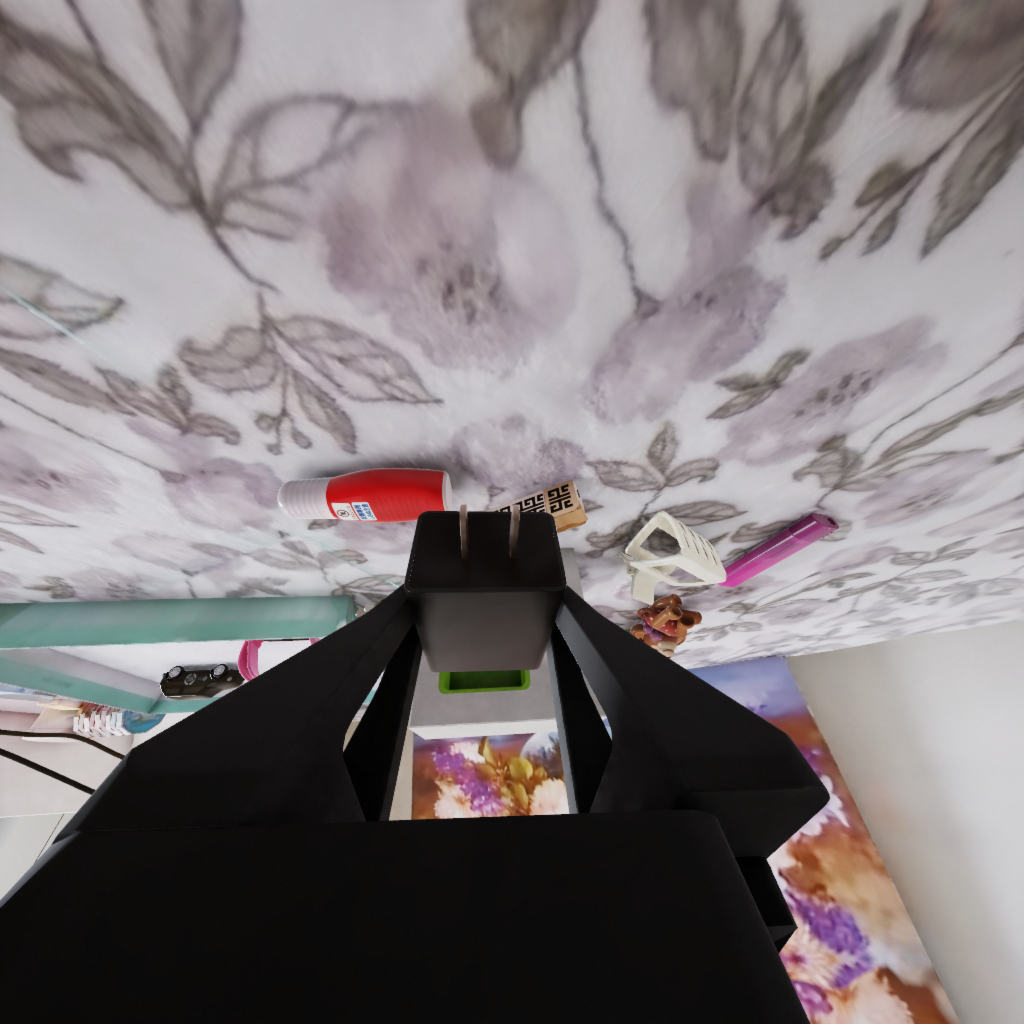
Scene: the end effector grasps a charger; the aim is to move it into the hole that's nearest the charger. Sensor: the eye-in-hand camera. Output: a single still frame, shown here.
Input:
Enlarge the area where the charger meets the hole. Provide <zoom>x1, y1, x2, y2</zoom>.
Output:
<zoom>340, 450, 670, 780</zoom>
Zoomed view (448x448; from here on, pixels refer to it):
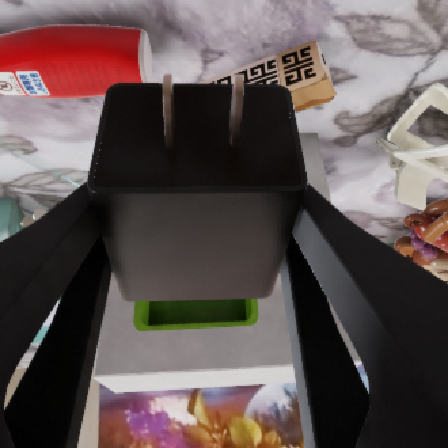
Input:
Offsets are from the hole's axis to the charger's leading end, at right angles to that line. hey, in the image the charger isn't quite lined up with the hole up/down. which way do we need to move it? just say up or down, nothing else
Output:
up
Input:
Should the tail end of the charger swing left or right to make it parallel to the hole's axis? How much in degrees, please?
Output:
1° left
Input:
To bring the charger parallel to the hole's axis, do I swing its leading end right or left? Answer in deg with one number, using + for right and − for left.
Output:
1
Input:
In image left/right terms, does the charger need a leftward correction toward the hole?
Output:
Yes
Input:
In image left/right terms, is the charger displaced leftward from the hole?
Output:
No
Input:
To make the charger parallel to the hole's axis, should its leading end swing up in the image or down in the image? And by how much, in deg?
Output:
6° up
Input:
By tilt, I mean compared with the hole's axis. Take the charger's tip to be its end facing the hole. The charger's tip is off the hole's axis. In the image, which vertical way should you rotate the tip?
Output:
Up
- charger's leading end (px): (197, 248)
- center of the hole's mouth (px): (196, 281)
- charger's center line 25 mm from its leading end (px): (198, 201)
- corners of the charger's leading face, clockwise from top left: (130, 204), (264, 203), (275, 298), (117, 303)
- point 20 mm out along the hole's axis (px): (195, 265)
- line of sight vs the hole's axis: 16°
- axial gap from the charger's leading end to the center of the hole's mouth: 59.2 mm
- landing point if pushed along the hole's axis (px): (200, 303)
